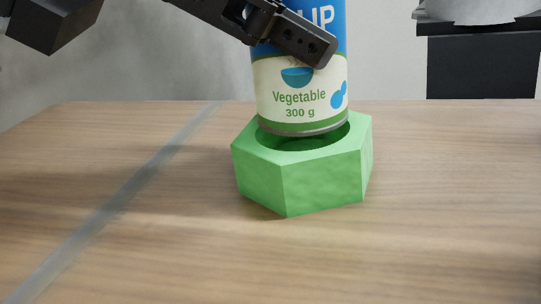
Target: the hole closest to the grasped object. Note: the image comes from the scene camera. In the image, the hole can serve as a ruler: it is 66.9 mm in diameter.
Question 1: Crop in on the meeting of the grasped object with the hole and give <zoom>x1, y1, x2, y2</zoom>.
<zoom>180, 0, 400, 220</zoom>
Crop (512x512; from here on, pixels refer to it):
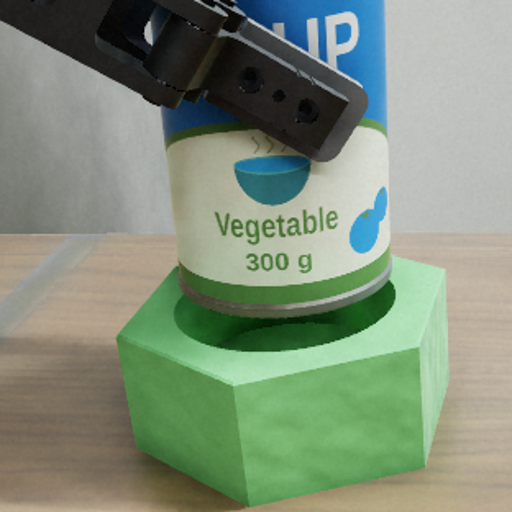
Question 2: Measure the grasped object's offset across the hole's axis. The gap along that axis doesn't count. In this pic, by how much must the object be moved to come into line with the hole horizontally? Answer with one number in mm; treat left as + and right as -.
+1.3 mm
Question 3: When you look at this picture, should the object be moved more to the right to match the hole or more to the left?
left
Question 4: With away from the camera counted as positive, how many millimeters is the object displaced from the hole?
13.1 mm
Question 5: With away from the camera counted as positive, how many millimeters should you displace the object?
-13.1 mm
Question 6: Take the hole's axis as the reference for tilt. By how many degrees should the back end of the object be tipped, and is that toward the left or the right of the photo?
2°, toward the left.
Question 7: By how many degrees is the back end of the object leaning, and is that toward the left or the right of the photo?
2°, toward the right.
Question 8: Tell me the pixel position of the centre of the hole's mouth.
(283, 300)
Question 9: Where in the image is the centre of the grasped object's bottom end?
(284, 272)
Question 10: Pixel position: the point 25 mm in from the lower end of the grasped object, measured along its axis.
(279, 195)
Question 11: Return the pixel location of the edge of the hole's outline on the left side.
(173, 312)
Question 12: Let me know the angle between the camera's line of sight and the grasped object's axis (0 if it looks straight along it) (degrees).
67
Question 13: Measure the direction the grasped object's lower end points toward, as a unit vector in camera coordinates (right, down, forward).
[0.09, 0.89, 0.46]
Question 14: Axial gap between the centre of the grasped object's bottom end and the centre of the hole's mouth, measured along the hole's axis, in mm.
3.7 mm
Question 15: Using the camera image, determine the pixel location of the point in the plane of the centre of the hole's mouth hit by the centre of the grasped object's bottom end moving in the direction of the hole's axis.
(285, 282)
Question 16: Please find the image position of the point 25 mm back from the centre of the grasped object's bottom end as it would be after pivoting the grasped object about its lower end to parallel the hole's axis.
(276, 195)
